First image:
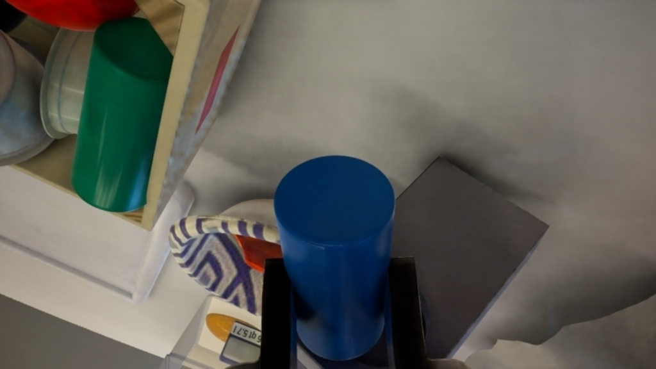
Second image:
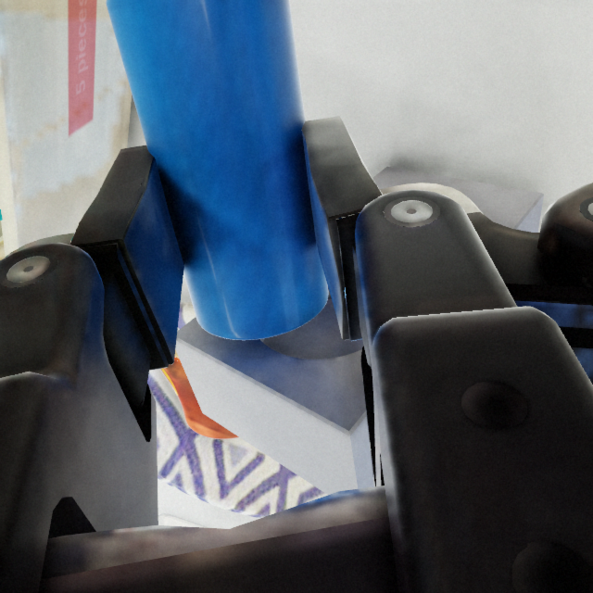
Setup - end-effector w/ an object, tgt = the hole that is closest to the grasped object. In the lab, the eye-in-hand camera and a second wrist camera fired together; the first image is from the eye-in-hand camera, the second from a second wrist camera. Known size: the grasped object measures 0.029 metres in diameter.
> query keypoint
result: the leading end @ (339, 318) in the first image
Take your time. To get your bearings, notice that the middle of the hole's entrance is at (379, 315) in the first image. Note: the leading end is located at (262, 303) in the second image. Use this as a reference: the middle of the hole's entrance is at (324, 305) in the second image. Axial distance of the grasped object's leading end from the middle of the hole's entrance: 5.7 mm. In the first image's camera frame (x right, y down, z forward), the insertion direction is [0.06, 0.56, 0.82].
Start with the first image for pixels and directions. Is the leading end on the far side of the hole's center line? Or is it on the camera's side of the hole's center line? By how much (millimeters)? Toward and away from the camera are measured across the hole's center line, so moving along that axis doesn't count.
3.0 mm to the camera's side
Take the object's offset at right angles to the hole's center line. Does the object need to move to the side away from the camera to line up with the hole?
Yes
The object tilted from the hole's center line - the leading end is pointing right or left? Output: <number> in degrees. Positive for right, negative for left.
-1
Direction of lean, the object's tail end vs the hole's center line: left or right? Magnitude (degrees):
1° right
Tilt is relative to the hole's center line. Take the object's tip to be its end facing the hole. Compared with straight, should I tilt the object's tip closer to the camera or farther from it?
Farther from the camera.
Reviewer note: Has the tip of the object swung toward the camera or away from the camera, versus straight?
The tip has swung 9° toward the camera.
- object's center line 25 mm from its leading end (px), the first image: (337, 276)
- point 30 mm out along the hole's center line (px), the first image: (381, 279)
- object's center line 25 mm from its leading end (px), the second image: (239, 193)
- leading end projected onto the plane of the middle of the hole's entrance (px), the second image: (267, 323)
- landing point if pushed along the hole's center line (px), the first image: (340, 323)
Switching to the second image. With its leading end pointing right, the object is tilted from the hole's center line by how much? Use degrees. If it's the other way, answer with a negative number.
-2
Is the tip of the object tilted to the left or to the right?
The tip is tilted to the left.
